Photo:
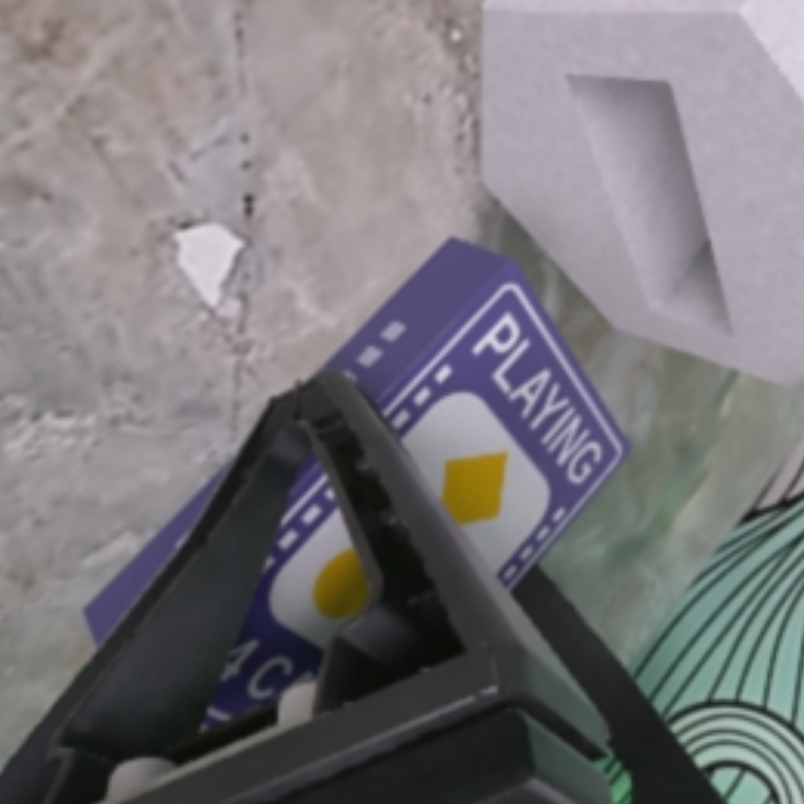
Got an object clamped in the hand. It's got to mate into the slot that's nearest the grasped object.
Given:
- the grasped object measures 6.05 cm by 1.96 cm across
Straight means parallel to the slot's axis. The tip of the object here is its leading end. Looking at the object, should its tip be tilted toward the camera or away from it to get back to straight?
away
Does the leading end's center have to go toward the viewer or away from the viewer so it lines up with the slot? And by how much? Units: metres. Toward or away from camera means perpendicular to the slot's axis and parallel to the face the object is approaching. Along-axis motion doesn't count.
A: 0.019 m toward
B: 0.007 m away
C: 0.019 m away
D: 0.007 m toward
A
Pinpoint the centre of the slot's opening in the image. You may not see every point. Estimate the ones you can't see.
[658, 219]
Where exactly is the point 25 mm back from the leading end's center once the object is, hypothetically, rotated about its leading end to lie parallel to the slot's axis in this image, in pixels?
[475, 443]
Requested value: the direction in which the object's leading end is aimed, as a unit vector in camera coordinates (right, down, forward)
[0.66, -0.72, 0.22]
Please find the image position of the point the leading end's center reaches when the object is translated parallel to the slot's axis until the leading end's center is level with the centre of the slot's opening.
[624, 258]
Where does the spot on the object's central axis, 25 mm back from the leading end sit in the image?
[468, 440]
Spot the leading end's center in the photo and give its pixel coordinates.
[550, 350]
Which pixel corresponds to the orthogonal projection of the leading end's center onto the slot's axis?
[576, 321]
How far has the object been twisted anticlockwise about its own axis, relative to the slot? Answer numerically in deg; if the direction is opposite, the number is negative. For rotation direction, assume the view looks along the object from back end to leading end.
4.9
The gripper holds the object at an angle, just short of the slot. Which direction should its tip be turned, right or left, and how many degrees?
Left, 3.1 degrees
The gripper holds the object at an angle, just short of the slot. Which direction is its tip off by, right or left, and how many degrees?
Right, 3.1 degrees
